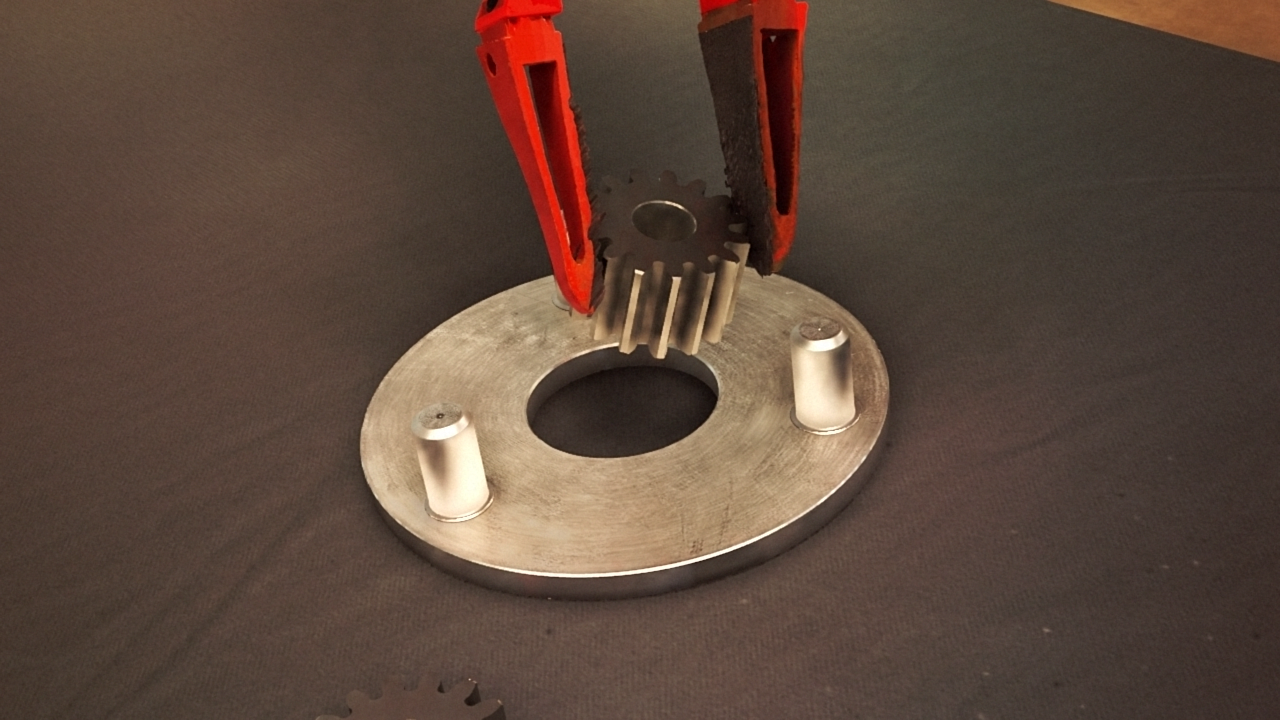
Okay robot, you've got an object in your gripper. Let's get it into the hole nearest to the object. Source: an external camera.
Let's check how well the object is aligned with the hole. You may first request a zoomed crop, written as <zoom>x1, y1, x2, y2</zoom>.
<zoom>490, 180, 930, 620</zoom>
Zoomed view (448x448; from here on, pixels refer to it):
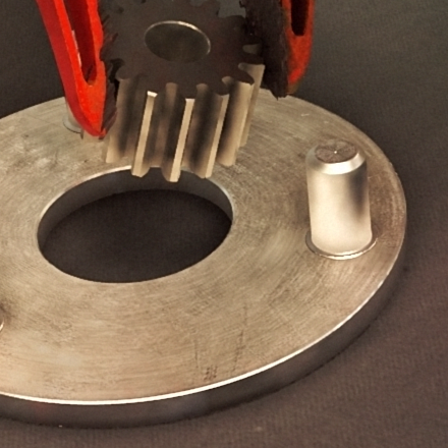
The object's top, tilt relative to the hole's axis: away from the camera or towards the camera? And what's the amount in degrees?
9° towards
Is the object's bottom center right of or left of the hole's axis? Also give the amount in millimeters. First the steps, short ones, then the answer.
Bottom at [160, 123], hole at [134, 221]
Gap along the axis ≈ 30.2 mm
Pushed straight in, it lands at [174, 224]
Its miss has a component of 39.4 px right
Scale that way ≈ 3.94 px/mm
Offset = 39.4 / 3.94 = 10.0 mm
So: 10.0 mm right
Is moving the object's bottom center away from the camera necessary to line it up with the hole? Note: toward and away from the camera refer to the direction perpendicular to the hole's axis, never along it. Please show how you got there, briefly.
Bottom at [160, 123], hole at [134, 221]
Gap along the axis ≈ 30.2 mm
Pushed straight in, it lands at [174, 224]
Its miss has a component of 8.8 px towards the camera
Scale that way ≈ 2.27 px/mm
Offset = 8.8 / 2.27 = 3.9 mm
So: yes
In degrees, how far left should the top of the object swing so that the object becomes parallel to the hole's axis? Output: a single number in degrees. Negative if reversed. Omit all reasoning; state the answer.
15
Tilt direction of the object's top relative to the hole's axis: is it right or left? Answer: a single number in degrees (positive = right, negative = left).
15
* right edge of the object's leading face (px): [245, 127]
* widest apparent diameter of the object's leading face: 173 px
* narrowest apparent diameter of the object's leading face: 110 px
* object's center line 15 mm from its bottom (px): [170, 76]
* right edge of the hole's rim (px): [232, 206]
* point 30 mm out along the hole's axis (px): [118, 122]
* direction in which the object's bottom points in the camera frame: [-0.15, 0.73, 0.66]
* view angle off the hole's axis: 55°
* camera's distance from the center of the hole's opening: 44.0 cm
